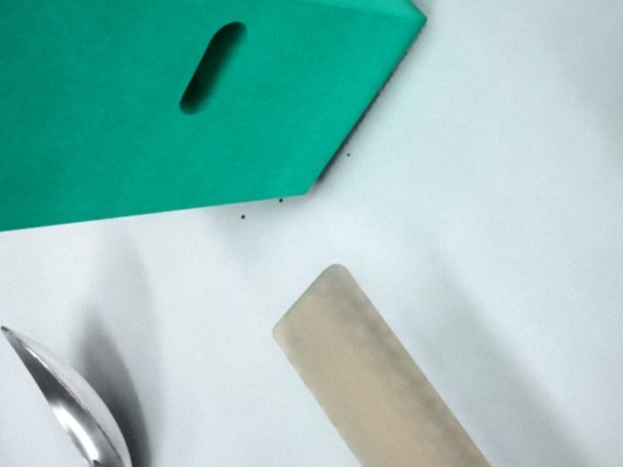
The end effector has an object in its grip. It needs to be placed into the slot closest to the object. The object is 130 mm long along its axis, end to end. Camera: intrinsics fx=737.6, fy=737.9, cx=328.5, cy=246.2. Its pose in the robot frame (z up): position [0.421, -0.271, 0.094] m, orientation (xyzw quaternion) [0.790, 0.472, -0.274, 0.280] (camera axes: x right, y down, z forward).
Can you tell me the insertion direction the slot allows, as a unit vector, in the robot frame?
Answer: [-0.96, -0.29, 0.00]
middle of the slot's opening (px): [213, 70]
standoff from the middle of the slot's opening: 29.3 mm
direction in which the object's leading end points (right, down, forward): [-0.57, -0.77, 0.29]
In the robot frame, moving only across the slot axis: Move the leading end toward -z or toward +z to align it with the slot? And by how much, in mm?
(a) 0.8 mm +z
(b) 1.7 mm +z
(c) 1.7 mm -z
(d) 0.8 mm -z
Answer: c
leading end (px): [303, 296]
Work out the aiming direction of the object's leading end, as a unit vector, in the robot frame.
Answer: [-0.97, -0.23, 0.05]
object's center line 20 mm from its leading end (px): [406, 443]
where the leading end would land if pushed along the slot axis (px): [179, 122]
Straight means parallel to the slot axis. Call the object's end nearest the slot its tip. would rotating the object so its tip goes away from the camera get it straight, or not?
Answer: yes
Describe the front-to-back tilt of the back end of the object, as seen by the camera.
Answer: Leaning away from the camera
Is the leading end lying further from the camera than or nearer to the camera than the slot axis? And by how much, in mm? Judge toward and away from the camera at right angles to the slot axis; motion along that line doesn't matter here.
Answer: further, 4.6 mm
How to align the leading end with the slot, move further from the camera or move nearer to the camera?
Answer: nearer
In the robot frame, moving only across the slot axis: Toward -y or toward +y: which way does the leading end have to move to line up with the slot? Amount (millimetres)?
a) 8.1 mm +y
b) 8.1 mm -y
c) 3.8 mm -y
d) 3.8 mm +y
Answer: a
